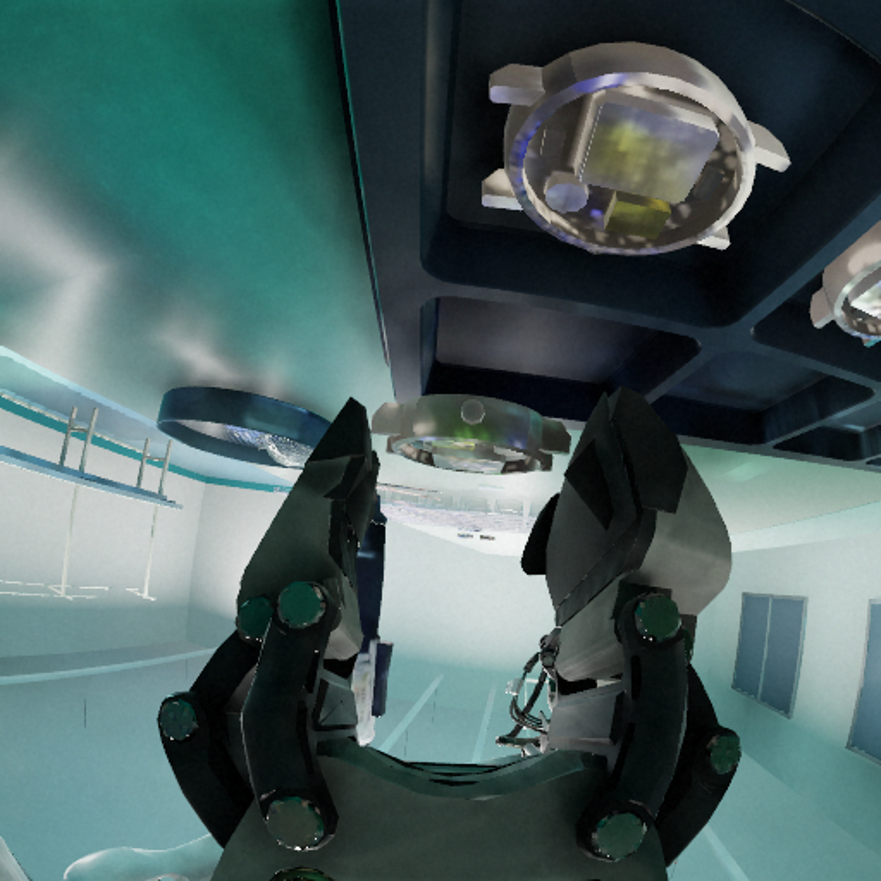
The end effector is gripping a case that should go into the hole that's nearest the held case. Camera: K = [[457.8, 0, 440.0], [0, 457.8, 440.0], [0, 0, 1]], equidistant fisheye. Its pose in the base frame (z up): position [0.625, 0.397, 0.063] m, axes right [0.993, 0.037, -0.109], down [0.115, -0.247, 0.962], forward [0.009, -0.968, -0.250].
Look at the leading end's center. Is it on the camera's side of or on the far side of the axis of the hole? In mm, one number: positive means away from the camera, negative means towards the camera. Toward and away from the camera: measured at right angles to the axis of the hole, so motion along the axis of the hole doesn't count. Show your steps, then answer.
Leading end at [473, 417], hole at [541, 375]
Gap along the axis ≈ 15.0 mm
Pushed straight in, it lands at [478, 359]
Its miss has a component of 11.5 px towards the camera
Scale that way ≈ 1.63 px/mm
Offset = 11.5 / 1.63 = 7.1 mm
So: -7.1
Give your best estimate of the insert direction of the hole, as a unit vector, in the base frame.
[0.00, 0.00, -1.00]
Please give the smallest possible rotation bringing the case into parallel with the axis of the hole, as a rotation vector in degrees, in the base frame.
[-1, 1, 0]
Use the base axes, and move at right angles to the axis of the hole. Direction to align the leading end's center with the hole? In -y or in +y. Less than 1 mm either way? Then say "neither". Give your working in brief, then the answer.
Move right ≈ 16.2 mm, along [0.99, 0.16, 0.00]
Move away from the camera ≈ 7.1 mm, along [0.16, -0.99, 0.00]
y: 16.2 × 0.16 + 7.1 × -0.99 = -4.4 mm
So: -y
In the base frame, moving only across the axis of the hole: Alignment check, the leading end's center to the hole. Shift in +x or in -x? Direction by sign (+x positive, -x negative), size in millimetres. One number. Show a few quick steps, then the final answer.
Move right ≈ 16.2 mm, along [0.99, 0.16, 0.00]
Move away from the camera ≈ 7.1 mm, along [0.16, -0.99, 0.00]
x: 16.2 × 0.99 + 7.1 × 0.16 = 17.2 mm
So: 17.2
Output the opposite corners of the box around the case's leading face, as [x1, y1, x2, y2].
[397, 389, 550, 438]
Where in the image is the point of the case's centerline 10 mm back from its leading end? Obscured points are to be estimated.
[468, 459]
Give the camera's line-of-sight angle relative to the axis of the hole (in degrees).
66
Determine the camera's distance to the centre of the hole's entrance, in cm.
11.9 cm
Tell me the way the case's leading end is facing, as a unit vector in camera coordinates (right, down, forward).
[0.13, -0.96, 0.24]
